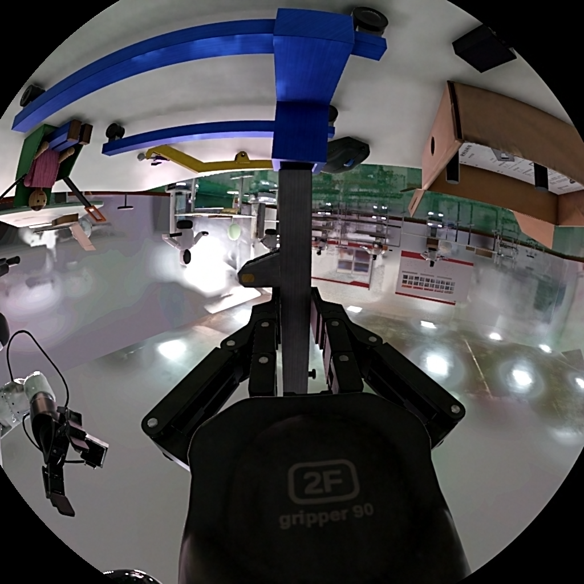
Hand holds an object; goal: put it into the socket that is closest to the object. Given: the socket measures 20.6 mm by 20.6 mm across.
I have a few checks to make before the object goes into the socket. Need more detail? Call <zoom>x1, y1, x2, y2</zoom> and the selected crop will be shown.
<zoom>210, 140, 340, 270</zoom>
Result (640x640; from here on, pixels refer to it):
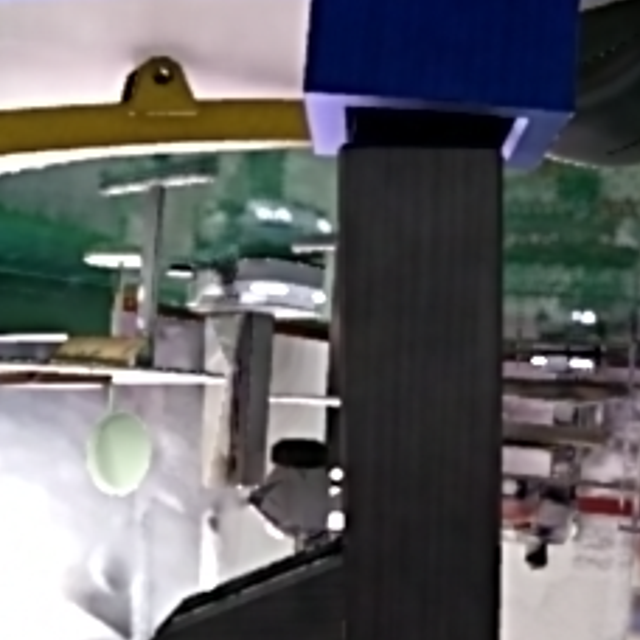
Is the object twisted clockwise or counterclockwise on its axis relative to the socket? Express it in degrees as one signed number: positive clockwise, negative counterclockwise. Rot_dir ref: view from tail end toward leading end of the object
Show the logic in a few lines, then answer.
Across its leading end, its midline runs from (338, 156) to (494, 157)
Matched to the socket, that would run from (338, 156) to (494, 157)
So it's rolled about 0°
Final answer: 0
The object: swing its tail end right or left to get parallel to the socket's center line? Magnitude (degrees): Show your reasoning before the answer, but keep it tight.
Leading end at (417, 156)
50 mm back along its center line: (418, 532)
If it were straight, that would be at (392, 534)
The difference has a component of 26.1 px right
At about 7.64 px/mm, that's 26.1 / 7.64 = 3.4 mm
Its tail end leans asin(3.4 / 50) = 4° that way, so its leading end points left
Final answer: left, 4 degrees
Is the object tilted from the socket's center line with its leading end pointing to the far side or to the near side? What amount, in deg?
near side, 3 degrees
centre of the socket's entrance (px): (431, 133)
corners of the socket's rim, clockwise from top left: (348, 106), (523, 119), (503, 158), (350, 147)
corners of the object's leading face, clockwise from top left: (337, 141), (504, 143), (486, 170), (340, 169)
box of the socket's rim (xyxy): [348, 106, 523, 158]
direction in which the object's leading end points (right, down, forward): [0.00, -0.95, -0.33]
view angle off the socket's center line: 75 degrees
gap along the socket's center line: 3.8 mm
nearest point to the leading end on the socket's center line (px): (429, 160)
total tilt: 5 degrees
